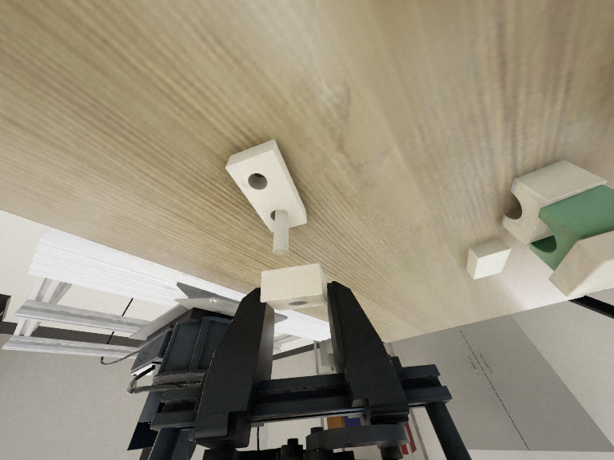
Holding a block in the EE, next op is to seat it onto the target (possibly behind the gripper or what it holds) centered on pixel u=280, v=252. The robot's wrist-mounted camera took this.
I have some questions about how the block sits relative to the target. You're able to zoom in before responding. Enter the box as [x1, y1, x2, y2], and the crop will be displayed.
[240, 240, 340, 340]
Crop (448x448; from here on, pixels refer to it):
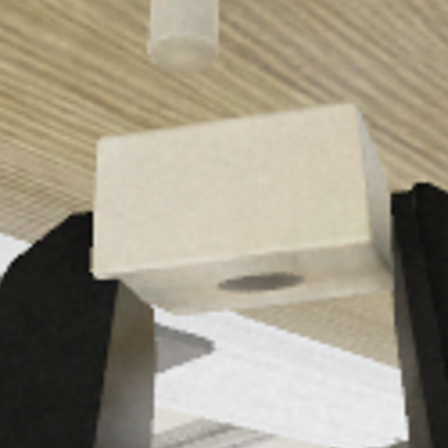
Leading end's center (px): (254, 157)
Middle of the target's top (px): (184, 55)
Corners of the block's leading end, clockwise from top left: (92, 136), (358, 97), (386, 174), (174, 203)
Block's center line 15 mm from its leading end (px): (260, 283)
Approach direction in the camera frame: [-0.07, -0.73, 0.68]
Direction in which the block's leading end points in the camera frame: [-0.08, -0.85, 0.53]
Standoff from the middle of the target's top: 13 mm
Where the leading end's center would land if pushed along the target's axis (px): (250, 68)

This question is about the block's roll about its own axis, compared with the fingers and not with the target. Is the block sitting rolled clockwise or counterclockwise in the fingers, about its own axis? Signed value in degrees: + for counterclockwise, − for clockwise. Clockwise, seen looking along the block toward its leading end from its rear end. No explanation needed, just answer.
9

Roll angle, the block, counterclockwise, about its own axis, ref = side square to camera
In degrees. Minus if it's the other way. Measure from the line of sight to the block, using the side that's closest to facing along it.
13

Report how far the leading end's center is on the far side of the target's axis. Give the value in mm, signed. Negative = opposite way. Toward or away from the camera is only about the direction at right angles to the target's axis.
3

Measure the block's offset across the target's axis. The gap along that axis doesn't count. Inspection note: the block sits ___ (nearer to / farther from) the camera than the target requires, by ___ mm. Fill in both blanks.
Farther from, 3 mm

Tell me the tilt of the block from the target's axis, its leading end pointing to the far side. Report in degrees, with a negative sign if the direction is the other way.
-11

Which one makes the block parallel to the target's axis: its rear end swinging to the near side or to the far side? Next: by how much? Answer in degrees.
Near side, 11°
